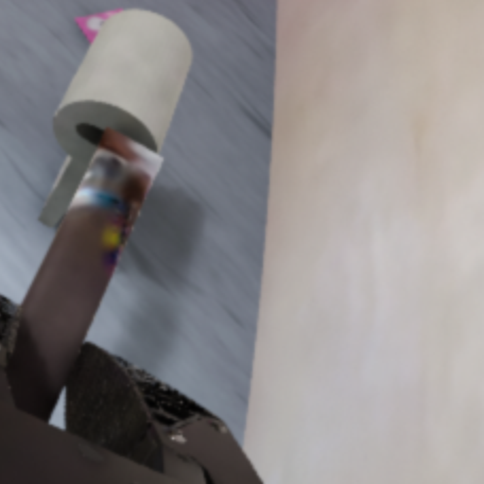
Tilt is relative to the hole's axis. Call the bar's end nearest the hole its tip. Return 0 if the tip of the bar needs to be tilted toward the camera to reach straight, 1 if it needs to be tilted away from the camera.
1
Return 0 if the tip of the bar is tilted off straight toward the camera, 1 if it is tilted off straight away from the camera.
0
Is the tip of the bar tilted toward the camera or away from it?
toward
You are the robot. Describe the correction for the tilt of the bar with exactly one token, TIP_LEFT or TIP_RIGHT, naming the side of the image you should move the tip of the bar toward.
TIP_LEFT
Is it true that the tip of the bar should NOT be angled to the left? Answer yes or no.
no
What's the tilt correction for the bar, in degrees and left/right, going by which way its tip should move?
3° left
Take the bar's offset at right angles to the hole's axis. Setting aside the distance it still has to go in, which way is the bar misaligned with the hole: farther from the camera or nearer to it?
Nearer
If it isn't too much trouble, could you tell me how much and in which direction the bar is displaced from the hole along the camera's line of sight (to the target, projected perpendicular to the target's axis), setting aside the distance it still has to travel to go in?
9.0 mm toward the camera
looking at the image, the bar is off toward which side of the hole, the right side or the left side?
the right side
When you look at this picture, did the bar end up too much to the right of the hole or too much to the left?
right
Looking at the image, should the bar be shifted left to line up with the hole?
Yes
